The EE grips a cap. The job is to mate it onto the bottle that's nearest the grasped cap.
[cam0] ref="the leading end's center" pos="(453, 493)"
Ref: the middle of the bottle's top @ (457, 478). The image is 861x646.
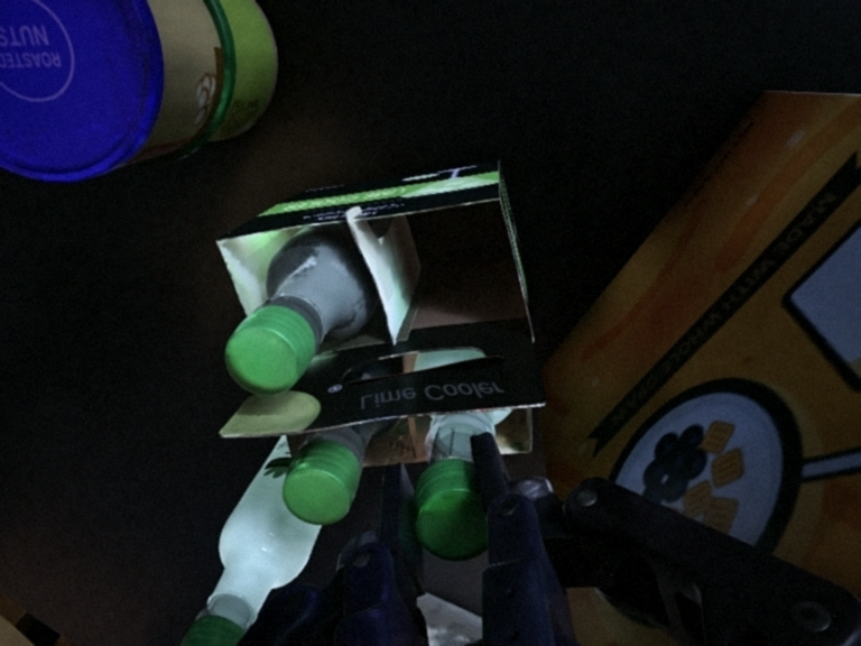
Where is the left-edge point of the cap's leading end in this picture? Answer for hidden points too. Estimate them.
(413, 490)

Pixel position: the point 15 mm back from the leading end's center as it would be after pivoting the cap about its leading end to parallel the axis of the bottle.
(450, 527)

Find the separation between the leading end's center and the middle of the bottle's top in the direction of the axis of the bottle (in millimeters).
7.4 mm

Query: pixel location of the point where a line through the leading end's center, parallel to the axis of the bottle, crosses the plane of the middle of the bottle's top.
(455, 478)

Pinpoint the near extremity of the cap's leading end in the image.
(457, 456)

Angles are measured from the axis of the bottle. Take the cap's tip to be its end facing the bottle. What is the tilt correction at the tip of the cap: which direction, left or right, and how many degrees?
Right, 7°

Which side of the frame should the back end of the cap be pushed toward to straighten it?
Left

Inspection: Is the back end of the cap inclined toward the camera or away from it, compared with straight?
The back end is inclined 8° toward the camera.

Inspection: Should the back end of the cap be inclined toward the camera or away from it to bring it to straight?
The back end should be inclined 8° away from the camera.

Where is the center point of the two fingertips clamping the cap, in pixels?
(449, 473)

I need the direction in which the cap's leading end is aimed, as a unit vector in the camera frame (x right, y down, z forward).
[-0.01, -0.27, 0.96]

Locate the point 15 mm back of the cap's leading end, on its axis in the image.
(456, 521)
